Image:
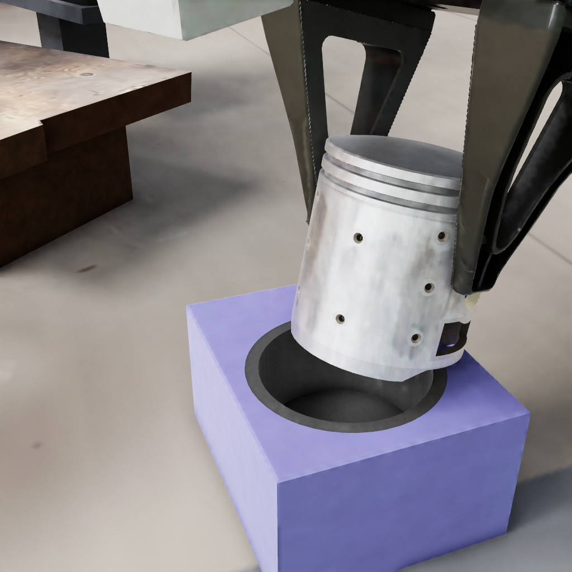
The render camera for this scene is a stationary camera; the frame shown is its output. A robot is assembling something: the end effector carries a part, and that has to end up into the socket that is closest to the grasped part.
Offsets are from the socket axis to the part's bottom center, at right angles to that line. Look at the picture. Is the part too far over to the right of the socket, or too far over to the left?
right
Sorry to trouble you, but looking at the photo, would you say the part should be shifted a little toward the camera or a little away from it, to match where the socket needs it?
toward
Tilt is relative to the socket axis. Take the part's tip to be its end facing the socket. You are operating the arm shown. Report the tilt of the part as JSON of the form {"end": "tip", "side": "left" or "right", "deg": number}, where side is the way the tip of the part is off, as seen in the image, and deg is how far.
{"end": "tip", "side": "left", "deg": 9}
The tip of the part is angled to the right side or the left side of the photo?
It is angled to the left side.
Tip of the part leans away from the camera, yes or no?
No
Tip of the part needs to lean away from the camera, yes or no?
Yes
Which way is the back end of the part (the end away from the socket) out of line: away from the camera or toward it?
Away from the camera
